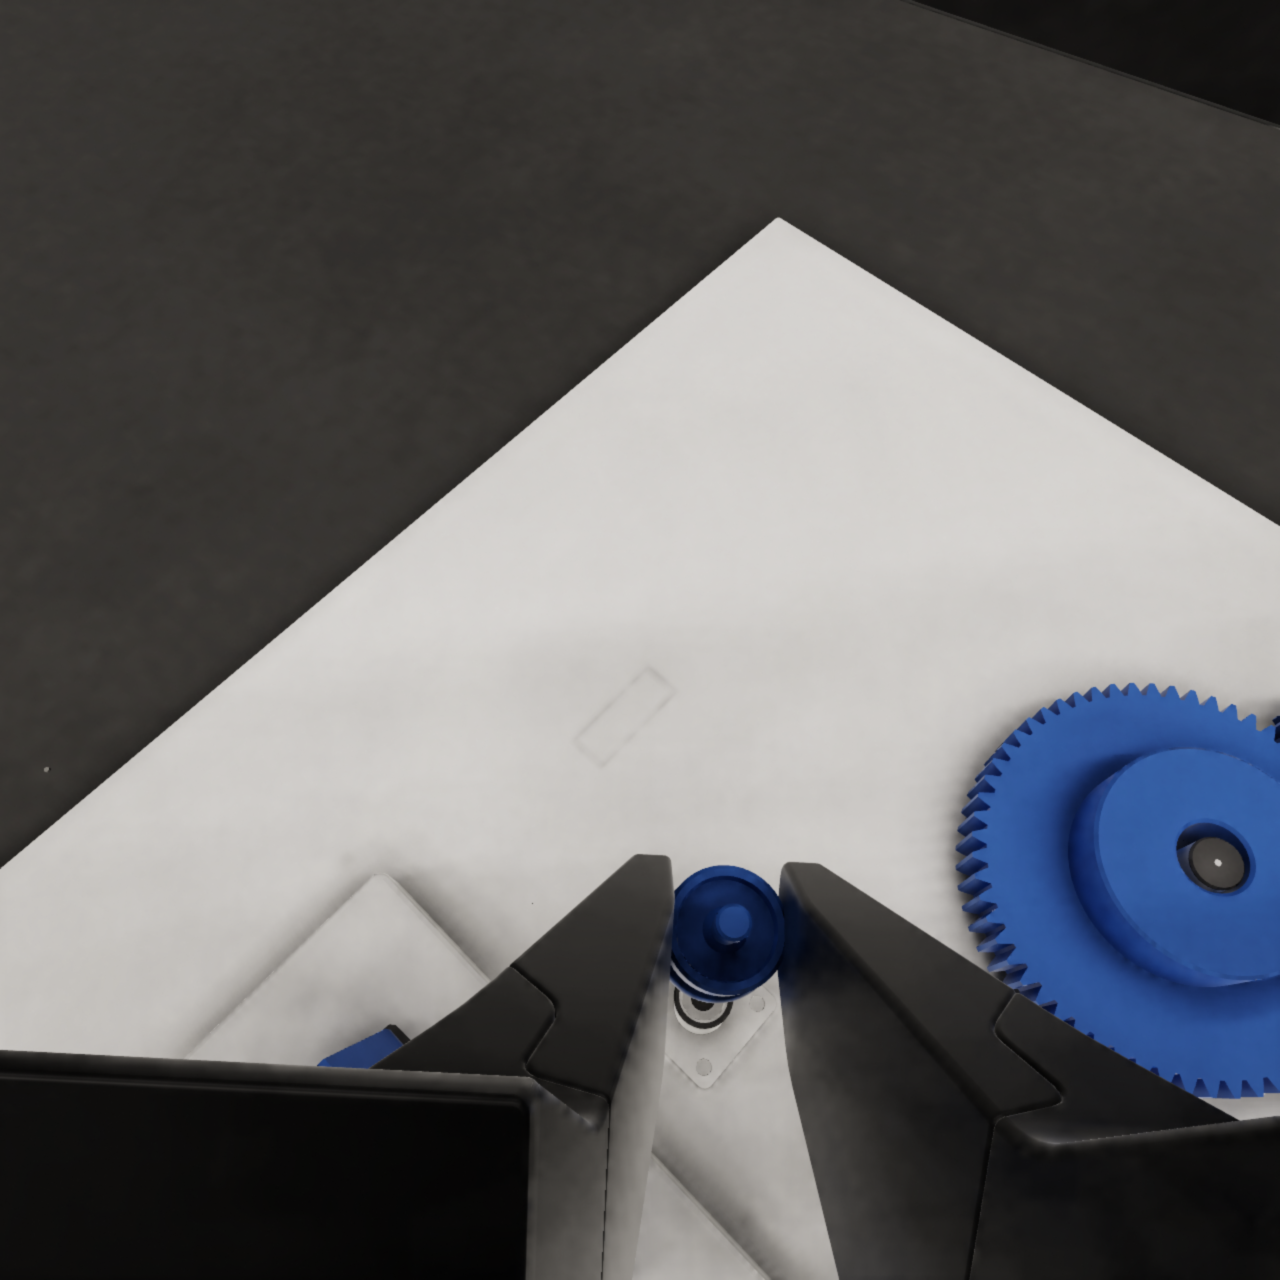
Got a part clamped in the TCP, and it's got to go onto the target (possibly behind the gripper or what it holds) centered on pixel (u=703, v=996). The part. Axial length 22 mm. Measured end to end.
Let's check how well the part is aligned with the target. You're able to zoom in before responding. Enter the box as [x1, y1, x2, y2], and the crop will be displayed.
[560, 820, 810, 1070]
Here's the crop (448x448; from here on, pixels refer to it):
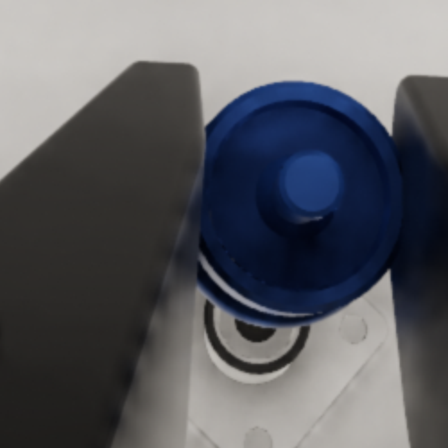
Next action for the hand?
Swing the part's upper end 3 degrees left and 4 degrees toward the top of the picture, pivoting on its bottom. Move the part 1 mm left and 4 mm toward the bottom of the picture. Then guide it straight on.
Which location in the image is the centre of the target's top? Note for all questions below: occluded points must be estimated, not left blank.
(257, 316)
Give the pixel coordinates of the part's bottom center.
(276, 213)
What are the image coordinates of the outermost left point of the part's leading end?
(168, 213)
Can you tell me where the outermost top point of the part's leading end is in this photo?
(273, 103)
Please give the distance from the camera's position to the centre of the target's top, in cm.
14.5 cm
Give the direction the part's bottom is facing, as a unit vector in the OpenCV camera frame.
[-0.02, 0.37, 0.93]
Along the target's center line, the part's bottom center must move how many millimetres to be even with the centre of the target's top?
Hard to tell when looking along the axis: probably 20 to 35 mm. A side view would settle it.
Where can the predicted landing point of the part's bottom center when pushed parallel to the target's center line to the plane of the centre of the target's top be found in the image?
(263, 258)
